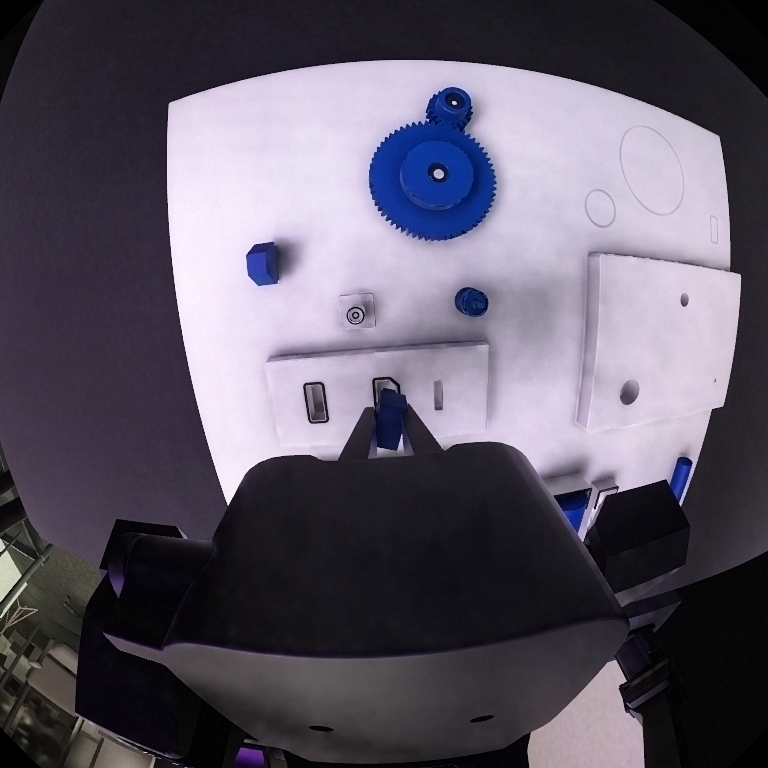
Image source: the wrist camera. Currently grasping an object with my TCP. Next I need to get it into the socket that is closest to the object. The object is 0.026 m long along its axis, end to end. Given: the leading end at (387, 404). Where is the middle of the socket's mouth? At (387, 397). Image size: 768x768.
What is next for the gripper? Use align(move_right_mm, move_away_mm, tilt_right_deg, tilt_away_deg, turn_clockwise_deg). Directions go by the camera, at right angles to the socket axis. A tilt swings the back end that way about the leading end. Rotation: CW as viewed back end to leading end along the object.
align(0.4, -0.9, 1, -1, 0)

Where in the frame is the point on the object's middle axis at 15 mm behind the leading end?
(388, 417)

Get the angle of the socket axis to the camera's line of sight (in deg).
21

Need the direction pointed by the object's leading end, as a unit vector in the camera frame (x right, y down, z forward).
[-0.02, -0.34, 0.94]

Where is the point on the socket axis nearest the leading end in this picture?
(387, 402)

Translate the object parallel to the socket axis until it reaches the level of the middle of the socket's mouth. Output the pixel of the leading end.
(386, 399)
